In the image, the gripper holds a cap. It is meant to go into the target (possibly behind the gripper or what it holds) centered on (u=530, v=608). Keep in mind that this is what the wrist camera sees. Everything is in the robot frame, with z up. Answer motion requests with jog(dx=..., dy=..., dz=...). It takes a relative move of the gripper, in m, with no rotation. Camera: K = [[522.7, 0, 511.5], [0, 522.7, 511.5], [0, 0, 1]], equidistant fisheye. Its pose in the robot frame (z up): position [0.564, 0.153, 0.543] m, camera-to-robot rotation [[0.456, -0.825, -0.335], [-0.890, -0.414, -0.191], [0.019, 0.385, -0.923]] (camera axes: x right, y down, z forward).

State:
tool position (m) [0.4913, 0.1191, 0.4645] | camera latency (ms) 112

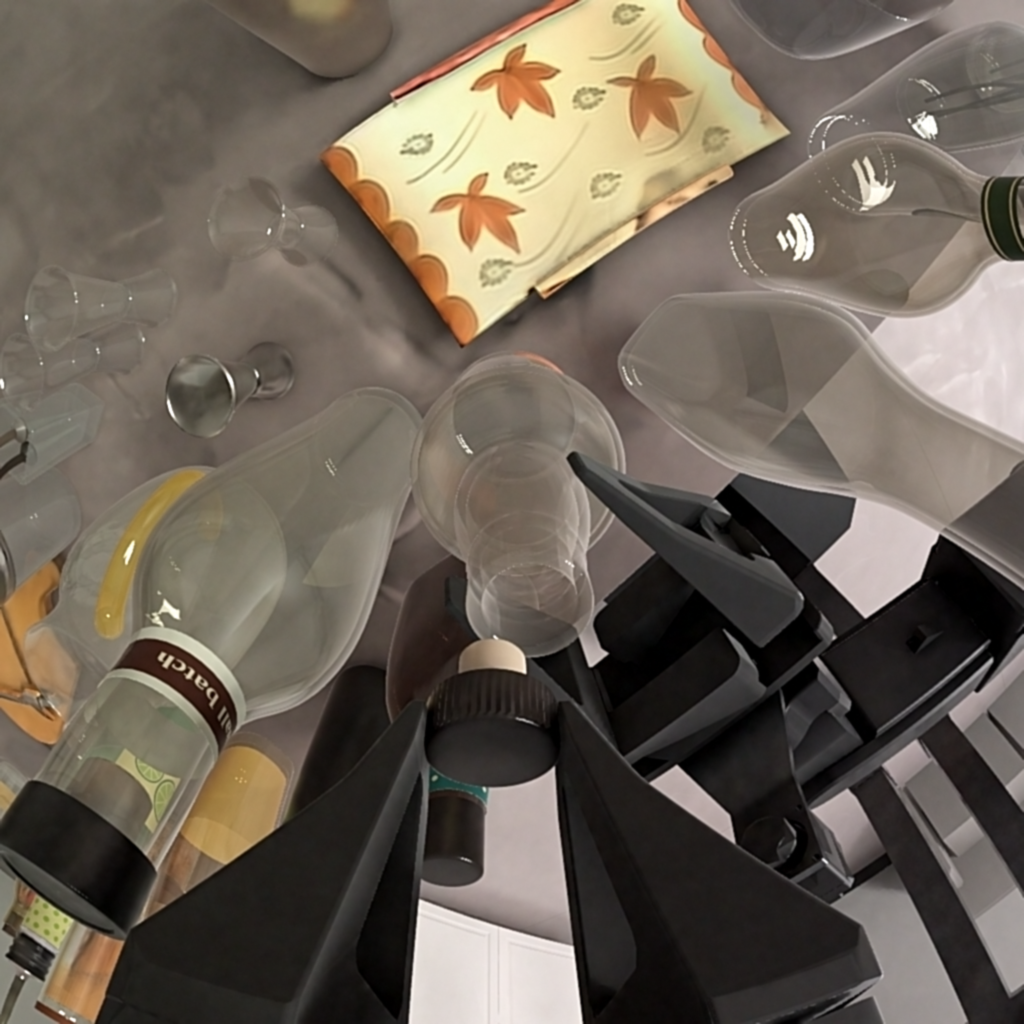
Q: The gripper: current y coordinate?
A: 0.1191
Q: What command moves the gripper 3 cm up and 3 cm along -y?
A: jog(dx=0.0000, dy=-0.0300, dz=0.0300)
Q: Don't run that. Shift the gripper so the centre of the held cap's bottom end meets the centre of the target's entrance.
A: jog(dx=0.0141, dy=-0.0028, dz=-0.0048)
